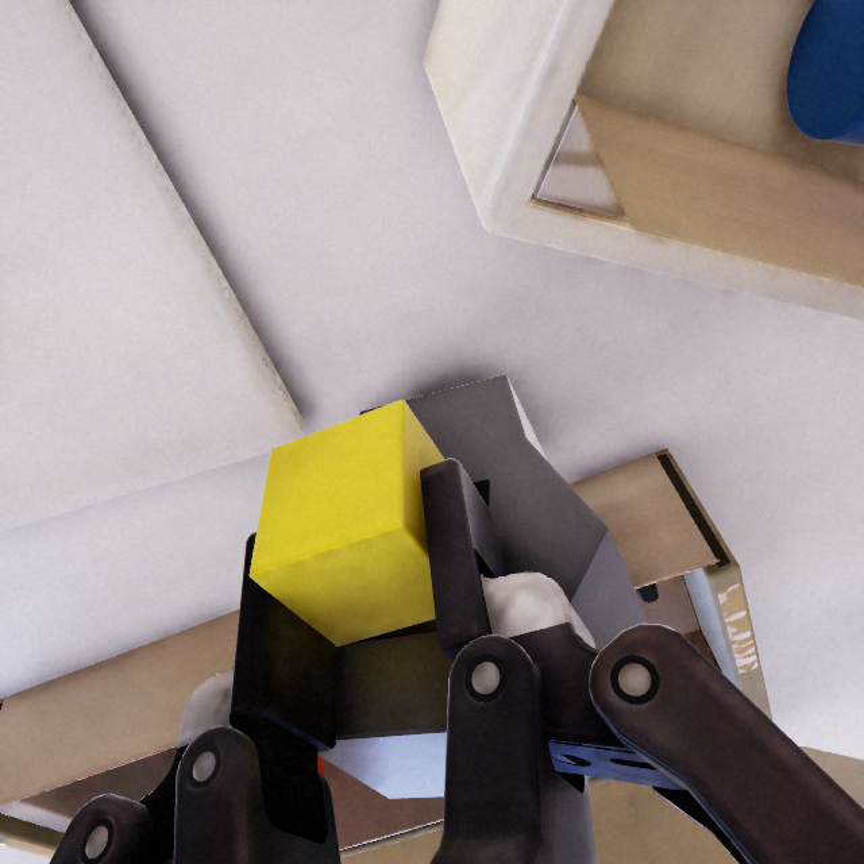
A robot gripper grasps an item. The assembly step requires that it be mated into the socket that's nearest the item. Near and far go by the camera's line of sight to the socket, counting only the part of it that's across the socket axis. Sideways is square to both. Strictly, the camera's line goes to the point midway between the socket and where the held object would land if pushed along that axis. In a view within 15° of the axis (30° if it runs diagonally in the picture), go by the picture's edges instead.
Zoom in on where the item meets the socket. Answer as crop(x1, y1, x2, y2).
crop(220, 410, 510, 700)
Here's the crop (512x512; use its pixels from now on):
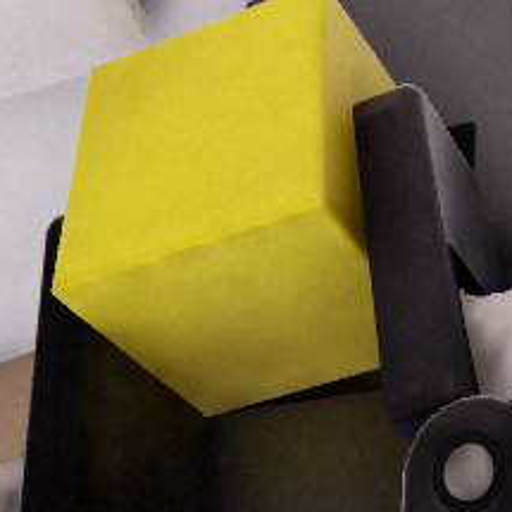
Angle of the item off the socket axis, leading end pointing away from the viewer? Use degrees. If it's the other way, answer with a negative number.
-1
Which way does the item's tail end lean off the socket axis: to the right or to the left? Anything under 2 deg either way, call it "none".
none
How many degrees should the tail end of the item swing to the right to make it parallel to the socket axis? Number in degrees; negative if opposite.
1
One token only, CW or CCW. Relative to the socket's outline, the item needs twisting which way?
CW
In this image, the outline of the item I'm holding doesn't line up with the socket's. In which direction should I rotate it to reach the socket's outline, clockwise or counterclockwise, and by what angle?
Clockwise, 7°.
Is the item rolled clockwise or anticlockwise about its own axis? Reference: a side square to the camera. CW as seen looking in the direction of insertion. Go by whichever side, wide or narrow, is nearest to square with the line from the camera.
Clockwise
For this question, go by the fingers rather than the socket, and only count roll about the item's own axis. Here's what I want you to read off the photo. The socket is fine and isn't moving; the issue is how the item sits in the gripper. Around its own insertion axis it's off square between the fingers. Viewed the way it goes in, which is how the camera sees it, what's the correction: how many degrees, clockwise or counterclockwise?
5 degrees counterclockwise
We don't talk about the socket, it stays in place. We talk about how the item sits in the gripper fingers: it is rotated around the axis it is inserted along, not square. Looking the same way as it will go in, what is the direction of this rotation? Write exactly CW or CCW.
CW
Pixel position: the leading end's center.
[322, 270]
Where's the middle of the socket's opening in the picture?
[339, 263]
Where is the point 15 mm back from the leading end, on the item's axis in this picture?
[260, 201]
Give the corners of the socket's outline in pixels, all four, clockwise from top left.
[235, 170], [475, 121], [470, 381], [193, 416]
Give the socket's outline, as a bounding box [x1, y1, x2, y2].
[193, 121, 475, 416]
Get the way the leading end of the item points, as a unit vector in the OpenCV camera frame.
[0.42, 0.62, 0.66]
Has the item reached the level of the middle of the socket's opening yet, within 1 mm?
Yes
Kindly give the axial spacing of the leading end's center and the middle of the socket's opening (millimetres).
1.0
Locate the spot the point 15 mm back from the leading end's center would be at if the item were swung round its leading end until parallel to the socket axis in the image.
[263, 202]
